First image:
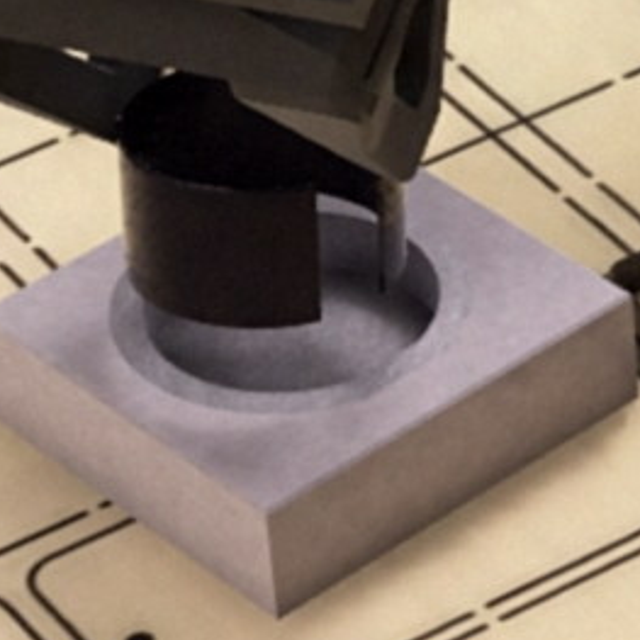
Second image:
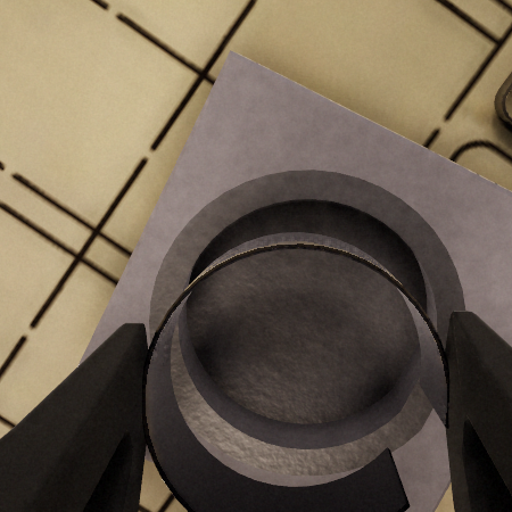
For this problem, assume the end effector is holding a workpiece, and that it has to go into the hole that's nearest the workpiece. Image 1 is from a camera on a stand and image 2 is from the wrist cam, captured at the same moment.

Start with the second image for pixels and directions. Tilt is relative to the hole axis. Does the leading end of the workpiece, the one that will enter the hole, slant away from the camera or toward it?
away

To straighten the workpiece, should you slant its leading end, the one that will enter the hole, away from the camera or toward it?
toward

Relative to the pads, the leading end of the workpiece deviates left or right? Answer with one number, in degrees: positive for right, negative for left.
0

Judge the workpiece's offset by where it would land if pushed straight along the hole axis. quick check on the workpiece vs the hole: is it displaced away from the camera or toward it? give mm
away from the camera, 2.7 mm

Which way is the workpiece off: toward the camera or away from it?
Away from the camera, 2.7 mm.
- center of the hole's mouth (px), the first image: (291, 300)
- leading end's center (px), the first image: (265, 256)
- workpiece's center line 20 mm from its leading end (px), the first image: (260, 142)
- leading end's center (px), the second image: (295, 361)
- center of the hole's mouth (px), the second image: (307, 327)
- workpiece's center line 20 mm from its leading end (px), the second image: (296, 394)
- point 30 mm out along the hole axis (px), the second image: (311, 392)
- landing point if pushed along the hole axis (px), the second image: (295, 342)
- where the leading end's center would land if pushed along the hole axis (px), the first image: (271, 308)

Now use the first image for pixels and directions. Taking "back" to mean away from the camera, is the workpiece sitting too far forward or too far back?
too far forward

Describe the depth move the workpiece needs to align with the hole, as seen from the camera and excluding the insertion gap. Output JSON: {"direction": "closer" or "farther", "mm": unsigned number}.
{"direction": "farther", "mm": 1.5}
